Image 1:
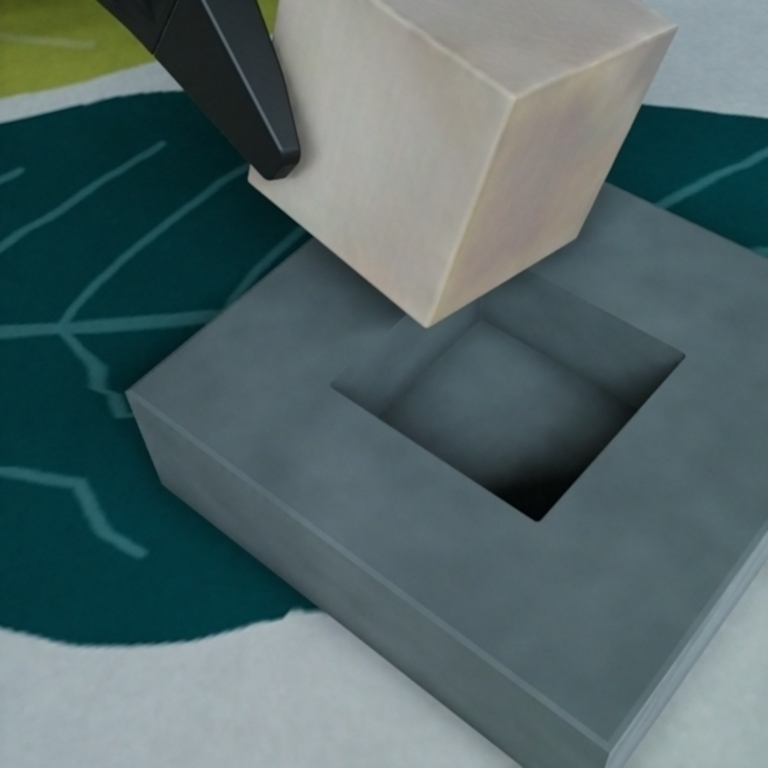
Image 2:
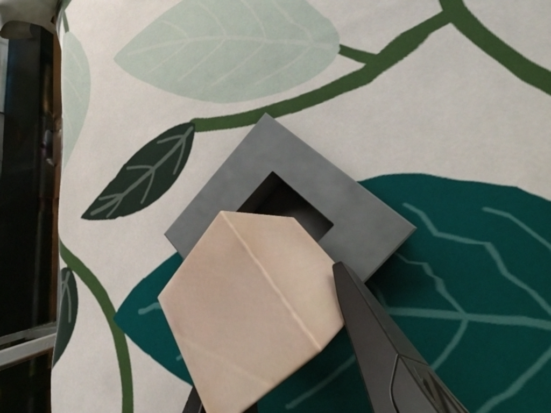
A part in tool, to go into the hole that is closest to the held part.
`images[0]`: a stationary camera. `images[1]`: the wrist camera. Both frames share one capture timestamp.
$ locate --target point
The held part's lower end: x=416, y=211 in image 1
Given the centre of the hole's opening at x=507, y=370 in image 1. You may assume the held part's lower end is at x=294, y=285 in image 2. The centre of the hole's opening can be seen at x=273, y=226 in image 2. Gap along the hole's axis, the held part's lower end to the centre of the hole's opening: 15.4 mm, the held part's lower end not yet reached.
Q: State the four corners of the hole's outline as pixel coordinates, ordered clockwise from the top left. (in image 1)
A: x=328, y=385, x=480, y=244, x=687, y=354, x=541, y=525
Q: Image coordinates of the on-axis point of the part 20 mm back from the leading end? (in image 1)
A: x=442, y=130
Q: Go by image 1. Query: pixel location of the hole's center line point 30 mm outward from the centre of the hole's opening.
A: x=514, y=262
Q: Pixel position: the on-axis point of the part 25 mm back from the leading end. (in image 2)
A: x=264, y=298
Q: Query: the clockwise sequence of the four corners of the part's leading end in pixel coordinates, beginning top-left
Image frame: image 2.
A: x=292, y=216, x=367, y=298, x=295, y=359, x=241, y=276
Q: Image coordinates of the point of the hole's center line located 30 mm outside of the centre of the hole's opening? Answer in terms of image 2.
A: x=255, y=222
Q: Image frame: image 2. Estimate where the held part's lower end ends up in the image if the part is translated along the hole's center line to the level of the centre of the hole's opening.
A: x=299, y=280
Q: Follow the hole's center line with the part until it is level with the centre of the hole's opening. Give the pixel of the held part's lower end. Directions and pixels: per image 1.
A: x=418, y=264
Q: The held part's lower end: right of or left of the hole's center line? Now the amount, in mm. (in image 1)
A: 18.6 mm left
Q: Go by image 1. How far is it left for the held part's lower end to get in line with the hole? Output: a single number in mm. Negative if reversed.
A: -18.6
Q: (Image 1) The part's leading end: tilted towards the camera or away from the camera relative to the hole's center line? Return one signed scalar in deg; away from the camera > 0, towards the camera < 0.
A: -5
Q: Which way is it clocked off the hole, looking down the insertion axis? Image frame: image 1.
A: Clockwise
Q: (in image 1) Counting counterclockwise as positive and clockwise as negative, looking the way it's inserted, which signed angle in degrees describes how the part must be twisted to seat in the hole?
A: 3°
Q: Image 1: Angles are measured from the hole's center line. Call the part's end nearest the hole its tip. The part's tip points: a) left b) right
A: a
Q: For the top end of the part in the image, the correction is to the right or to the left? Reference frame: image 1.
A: left
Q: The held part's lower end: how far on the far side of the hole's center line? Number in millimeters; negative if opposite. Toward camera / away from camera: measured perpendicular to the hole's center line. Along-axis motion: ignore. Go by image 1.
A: 29.1
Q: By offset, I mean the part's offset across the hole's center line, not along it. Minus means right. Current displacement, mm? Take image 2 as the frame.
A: -15.4 mm
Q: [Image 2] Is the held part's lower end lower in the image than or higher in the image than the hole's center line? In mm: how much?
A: 30.9 mm lower
